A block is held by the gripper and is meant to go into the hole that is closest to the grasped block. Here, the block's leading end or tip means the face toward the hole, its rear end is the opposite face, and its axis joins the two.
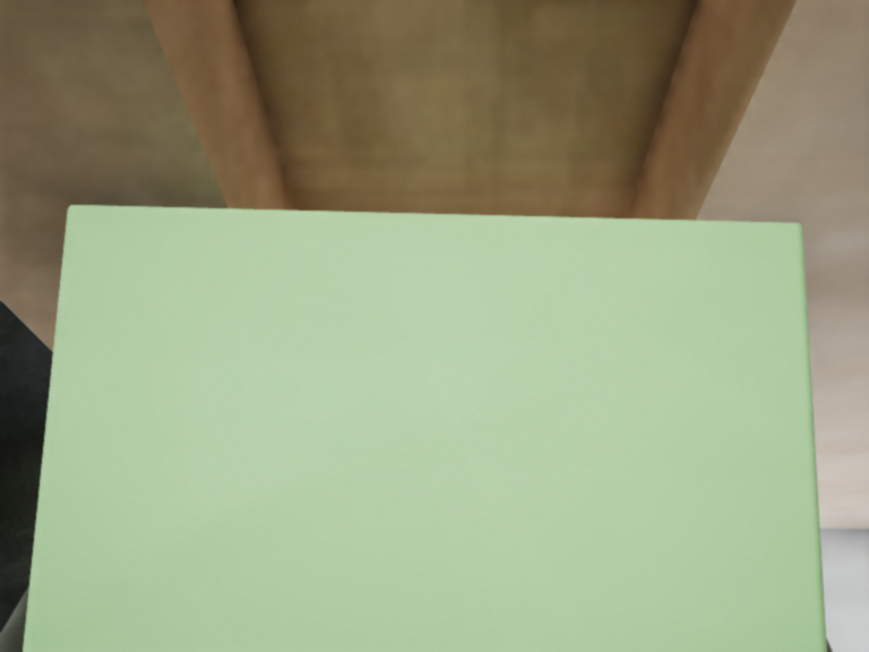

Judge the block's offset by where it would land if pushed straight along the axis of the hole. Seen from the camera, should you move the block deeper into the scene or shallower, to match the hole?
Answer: Shallower
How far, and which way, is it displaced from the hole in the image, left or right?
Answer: 2 mm left
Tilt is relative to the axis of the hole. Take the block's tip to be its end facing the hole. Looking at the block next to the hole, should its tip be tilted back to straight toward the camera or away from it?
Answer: Its tip should be tilted back away from the camera.
